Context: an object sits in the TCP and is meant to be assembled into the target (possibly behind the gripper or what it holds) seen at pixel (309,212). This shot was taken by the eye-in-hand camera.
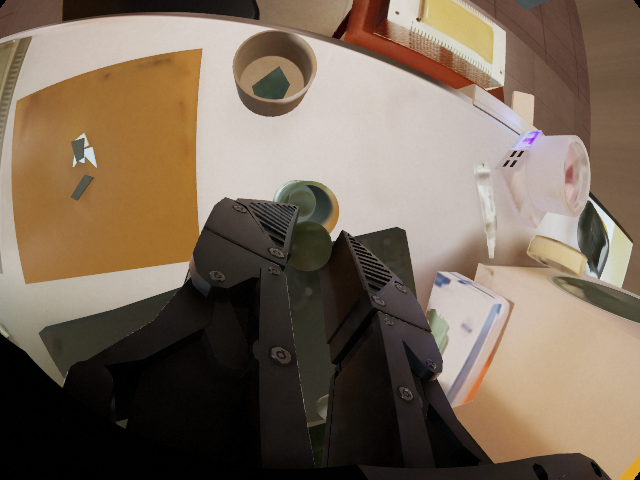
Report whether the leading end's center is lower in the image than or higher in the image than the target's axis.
lower
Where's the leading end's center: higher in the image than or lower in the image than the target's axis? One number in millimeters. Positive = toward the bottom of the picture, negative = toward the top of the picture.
15.0
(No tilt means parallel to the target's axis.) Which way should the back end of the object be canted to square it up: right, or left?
It should be canted right.
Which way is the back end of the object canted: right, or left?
It's canted left.
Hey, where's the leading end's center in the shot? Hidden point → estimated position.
(308, 244)
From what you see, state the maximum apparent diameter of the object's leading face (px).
48 px
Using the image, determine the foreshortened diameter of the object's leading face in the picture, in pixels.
46 px
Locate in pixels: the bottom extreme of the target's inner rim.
(309, 239)
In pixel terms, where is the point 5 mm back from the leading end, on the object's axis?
(307, 247)
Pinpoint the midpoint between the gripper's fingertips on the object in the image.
(309, 241)
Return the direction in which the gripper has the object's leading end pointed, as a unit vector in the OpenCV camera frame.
[0.06, -0.24, 0.97]
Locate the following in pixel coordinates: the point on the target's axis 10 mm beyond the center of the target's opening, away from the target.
(312, 214)
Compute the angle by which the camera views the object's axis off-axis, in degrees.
15.9 deg
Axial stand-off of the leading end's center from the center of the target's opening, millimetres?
Hard to tell when looking along the axis: roughly 15 to 32 mm. A side view would help.
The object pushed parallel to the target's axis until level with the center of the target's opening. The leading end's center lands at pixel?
(302, 237)
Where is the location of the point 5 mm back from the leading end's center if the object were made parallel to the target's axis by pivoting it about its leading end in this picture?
(309, 246)
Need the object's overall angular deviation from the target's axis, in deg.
15.6 deg
